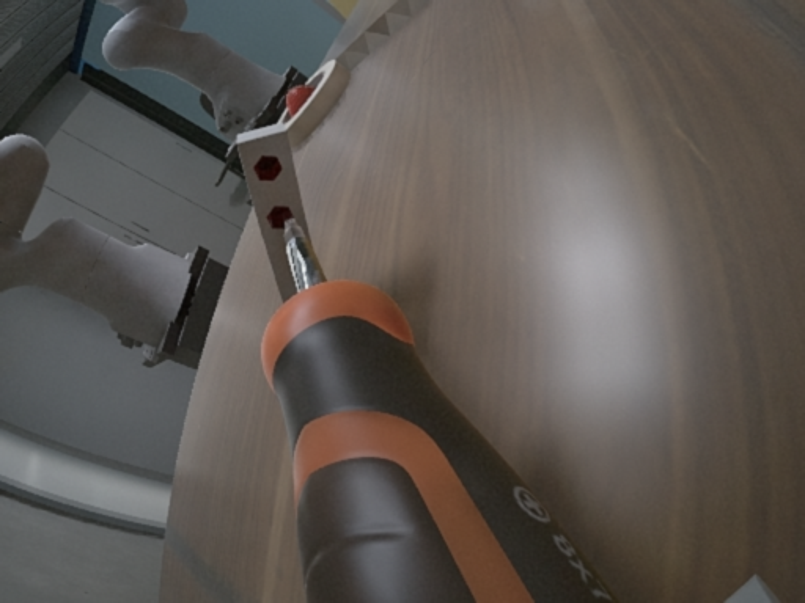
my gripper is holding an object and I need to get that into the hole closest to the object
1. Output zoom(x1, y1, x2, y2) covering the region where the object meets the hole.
zoom(220, 130, 380, 290)
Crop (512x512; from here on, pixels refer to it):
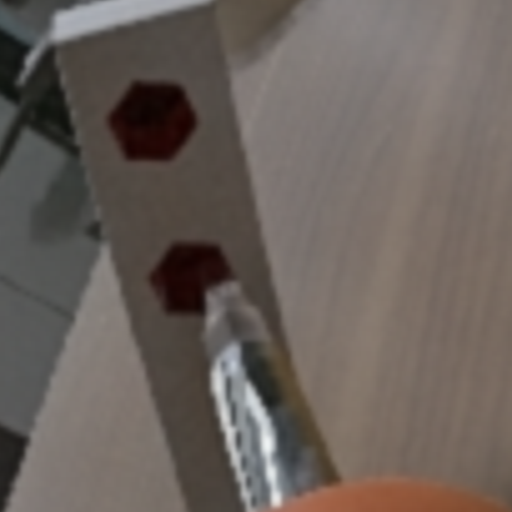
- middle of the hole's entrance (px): (192, 279)
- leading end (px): (221, 290)
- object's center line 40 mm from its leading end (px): (277, 447)
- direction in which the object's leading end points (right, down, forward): [-0.37, -0.53, 0.76]
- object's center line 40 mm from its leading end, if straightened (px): (275, 456)
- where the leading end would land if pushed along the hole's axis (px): (209, 252)
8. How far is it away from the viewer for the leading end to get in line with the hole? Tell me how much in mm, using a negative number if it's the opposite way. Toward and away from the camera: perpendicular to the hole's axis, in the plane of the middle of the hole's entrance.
2.8
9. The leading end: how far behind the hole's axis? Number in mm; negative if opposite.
-2.8
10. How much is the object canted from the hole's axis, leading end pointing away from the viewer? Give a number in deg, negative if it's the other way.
1
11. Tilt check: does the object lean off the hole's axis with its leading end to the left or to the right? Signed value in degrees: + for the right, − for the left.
-1
